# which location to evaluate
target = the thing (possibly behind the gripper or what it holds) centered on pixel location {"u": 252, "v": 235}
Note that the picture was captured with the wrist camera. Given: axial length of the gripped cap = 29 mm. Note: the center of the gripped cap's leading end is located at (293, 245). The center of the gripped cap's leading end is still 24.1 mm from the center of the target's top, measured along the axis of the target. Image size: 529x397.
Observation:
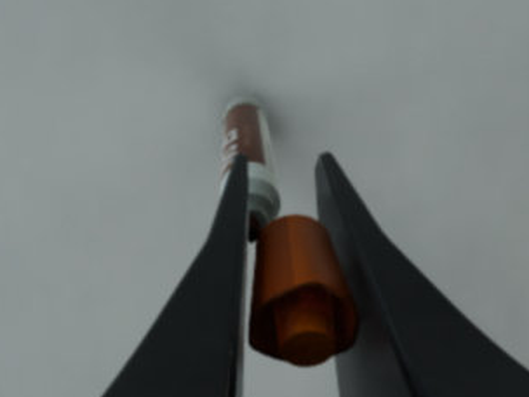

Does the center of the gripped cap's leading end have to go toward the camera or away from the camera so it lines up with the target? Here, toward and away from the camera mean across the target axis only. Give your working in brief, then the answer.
Leading end at (293, 245), target at (252, 235)
Gap along the axis ≈ 24.1 mm
Pushed straight on, it lands at (283, 197)
Its miss has a component of 34.5 px toward the camera
Scale that way ≈ 3.63 px/mm
Offset = 34.5 / 3.63 = 9.5 mm
Answer: Away
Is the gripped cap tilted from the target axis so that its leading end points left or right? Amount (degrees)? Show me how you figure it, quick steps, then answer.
Leading end at (293, 245)
20 mm back along its center line: (302, 313)
If it were straight, that would be at (305, 301)
The difference has a component of 4.2 px left
At about 5.82 px/mm, that's 4.2 / 5.82 = 0.7 mm
Its back end leans asin(0.7 / 20) = 2° that way, so its leading end points right
Answer: 2° right
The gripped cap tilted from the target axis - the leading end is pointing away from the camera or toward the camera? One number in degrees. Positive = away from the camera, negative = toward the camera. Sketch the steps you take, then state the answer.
If it were straight, the gripped cap would be seen about 30° from end-on
It's seen about 37° from end-on
Its back end leans 37 - 30 = 7° away from the camera, so its leading end points toward the camera
Answer: -7
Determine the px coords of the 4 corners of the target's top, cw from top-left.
(242, 235), (253, 226), (263, 236), (251, 244)
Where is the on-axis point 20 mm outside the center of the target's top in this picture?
(256, 278)
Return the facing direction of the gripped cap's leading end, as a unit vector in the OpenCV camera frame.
[-0.09, -0.44, 0.89]
